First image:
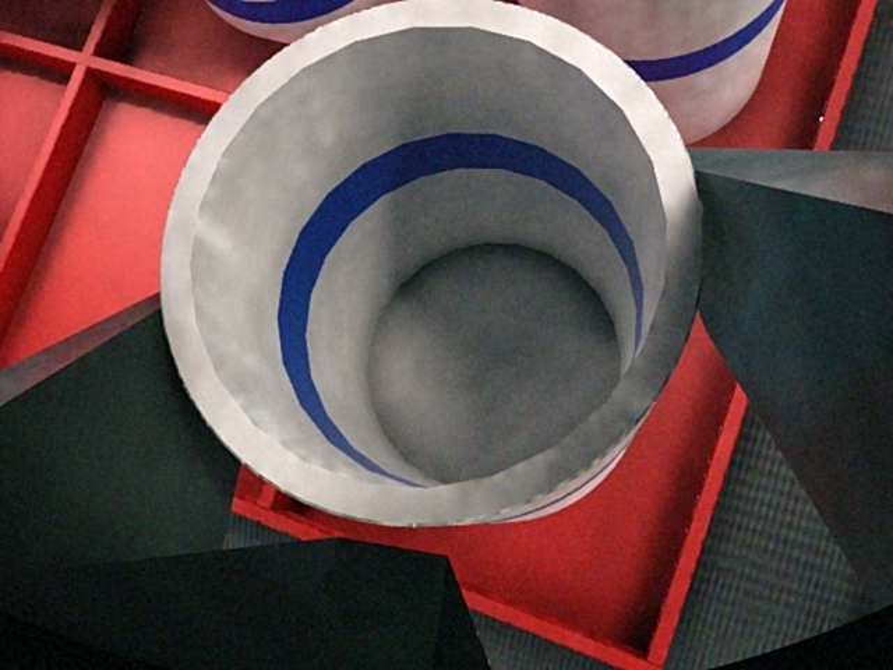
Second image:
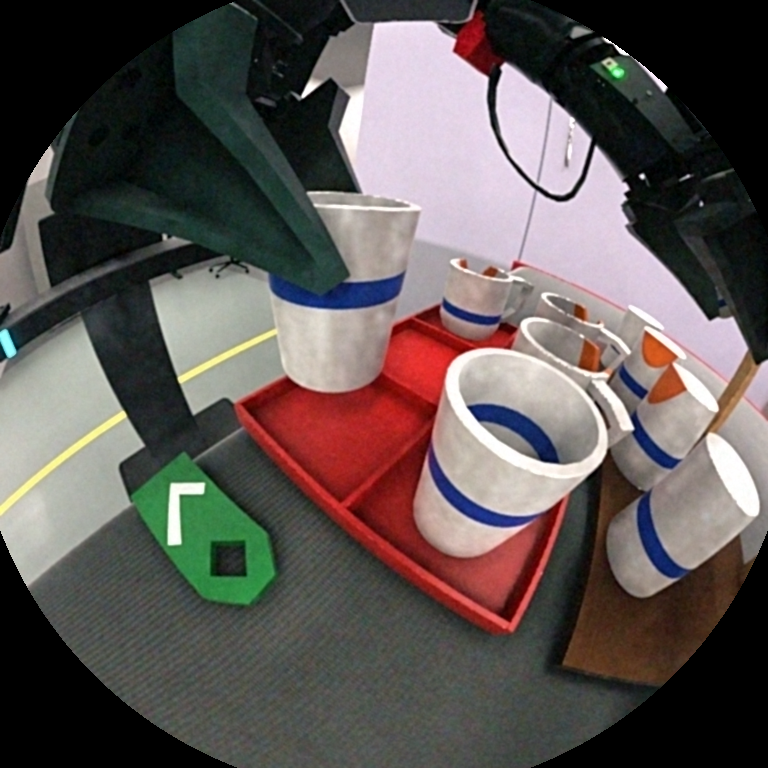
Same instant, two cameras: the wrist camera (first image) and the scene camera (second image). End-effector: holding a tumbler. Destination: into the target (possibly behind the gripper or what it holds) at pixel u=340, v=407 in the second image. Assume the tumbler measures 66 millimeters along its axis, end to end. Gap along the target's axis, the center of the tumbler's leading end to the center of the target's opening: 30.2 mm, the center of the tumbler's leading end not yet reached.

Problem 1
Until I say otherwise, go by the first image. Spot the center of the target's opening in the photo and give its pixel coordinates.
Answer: x=514, y=387
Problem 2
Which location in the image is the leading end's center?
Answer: x=500, y=380
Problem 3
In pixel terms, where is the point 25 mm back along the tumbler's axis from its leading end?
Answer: x=479, y=343
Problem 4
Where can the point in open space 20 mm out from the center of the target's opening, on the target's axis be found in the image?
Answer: x=497, y=370
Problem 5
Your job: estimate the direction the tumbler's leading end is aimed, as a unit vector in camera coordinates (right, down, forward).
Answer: [0.17, 0.24, 0.96]
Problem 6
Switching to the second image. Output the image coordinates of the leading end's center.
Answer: x=332, y=357
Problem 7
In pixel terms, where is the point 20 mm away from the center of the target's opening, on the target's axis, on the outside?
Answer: x=341, y=375
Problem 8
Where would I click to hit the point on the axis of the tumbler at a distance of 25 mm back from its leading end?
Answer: x=334, y=305
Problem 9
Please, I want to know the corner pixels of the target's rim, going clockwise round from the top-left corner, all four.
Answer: x=240, y=403, x=343, y=350, x=442, y=408, x=340, y=503
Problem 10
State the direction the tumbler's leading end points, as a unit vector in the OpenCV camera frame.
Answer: [-0.13, 0.74, 0.66]
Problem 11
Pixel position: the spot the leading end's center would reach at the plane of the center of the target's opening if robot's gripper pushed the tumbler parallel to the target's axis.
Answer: x=333, y=407
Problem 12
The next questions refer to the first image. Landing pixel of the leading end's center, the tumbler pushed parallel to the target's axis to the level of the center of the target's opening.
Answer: x=526, y=405
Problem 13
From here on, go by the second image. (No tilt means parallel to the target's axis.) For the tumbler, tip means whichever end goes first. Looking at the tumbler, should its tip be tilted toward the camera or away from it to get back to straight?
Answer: toward
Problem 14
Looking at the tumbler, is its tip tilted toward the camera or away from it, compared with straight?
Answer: away
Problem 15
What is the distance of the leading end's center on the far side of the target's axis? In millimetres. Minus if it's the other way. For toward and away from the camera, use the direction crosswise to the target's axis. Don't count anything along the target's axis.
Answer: -0.5
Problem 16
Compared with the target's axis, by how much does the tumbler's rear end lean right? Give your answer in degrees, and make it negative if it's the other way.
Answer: 1
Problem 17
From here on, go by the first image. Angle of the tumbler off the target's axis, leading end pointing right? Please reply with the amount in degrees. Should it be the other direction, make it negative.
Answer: -3
